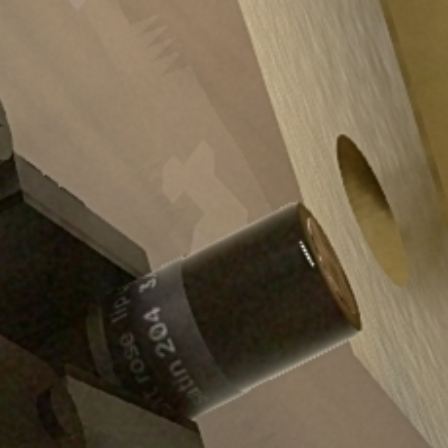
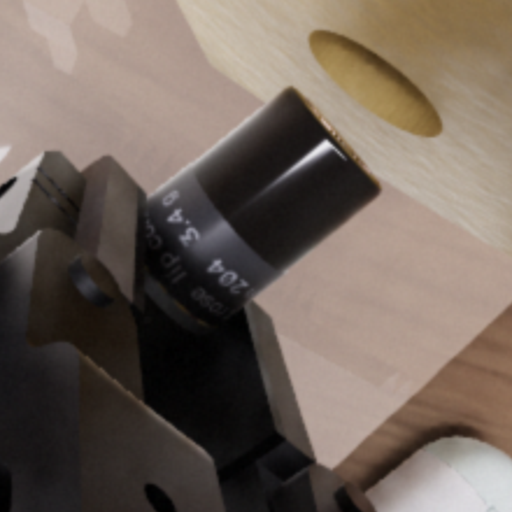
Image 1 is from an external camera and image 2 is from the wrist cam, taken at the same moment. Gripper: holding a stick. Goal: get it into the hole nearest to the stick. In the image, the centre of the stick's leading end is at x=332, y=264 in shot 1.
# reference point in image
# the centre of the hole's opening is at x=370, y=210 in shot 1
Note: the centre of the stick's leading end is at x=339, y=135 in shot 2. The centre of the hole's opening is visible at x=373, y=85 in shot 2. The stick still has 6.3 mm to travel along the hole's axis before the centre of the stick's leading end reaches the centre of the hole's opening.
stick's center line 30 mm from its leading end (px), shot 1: x=120, y=370
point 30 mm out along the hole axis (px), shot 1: x=140, y=307
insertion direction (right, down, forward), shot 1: [0.91, -0.34, 0.25]
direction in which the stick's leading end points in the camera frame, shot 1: [0.89, -0.46, -0.06]
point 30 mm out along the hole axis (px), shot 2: x=215, y=277
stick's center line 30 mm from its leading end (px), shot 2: x=157, y=281
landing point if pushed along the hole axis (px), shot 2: x=369, y=97
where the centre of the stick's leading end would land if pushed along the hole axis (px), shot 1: x=378, y=244

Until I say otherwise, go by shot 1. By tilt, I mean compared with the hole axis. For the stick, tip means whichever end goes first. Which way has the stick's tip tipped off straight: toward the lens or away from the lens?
Toward the lens, by 19°.

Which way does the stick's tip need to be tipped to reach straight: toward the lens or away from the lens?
Away from the lens, by 19°.

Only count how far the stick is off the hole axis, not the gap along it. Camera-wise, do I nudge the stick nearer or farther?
nearer

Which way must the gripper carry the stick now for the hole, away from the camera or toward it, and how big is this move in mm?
Toward the camera, 3.2 mm.

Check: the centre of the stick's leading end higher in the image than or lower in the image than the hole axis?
lower

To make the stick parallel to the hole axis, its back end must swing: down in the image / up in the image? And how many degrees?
up, 4 deg

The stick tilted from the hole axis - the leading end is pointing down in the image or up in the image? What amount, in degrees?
up, 4 deg

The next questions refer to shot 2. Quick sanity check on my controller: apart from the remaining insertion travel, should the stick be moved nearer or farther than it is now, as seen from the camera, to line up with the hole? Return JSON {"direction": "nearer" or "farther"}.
{"direction": "nearer"}

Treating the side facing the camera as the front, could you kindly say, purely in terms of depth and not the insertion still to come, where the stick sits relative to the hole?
Behind it

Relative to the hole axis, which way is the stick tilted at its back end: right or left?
left
